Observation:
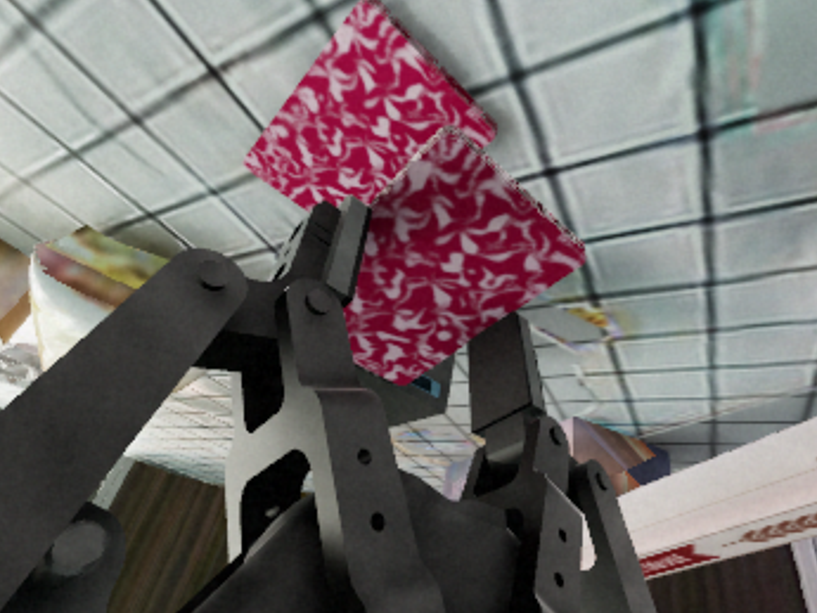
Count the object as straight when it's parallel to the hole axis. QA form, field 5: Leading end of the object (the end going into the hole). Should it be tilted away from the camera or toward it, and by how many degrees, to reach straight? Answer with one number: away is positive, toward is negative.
10.1°
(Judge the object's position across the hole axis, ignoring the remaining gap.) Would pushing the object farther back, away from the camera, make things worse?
No
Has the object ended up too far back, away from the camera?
No
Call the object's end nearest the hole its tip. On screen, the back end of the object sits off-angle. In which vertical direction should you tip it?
Down
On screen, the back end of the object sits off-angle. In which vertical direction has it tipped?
Up
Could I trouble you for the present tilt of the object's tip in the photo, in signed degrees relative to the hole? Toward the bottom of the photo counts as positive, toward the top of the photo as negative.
+9.4°
